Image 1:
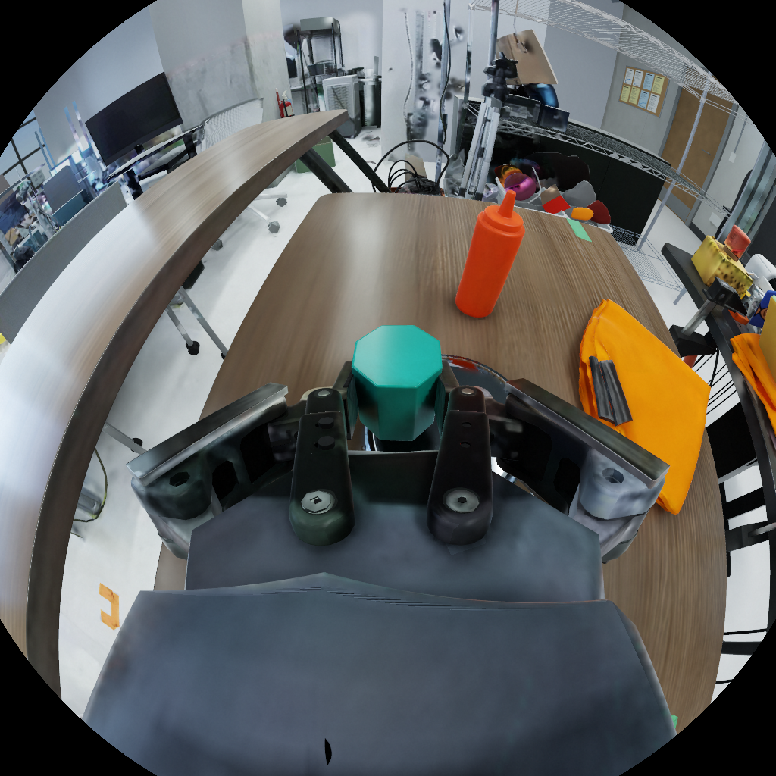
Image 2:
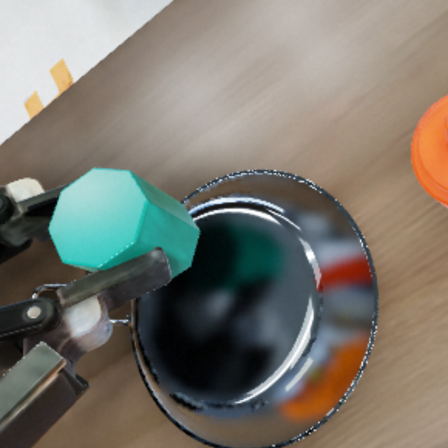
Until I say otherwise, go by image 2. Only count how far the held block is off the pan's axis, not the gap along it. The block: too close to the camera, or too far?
Too far

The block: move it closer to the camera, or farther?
Closer

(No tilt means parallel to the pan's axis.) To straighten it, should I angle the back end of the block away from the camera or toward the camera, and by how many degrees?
Away from the camera, 6 degrees

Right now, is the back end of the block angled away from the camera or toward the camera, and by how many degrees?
Toward the camera, 6 degrees

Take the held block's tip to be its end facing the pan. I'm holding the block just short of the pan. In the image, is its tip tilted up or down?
Down

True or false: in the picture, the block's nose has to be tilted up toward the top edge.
True

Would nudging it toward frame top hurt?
Yes

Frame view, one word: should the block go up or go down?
down
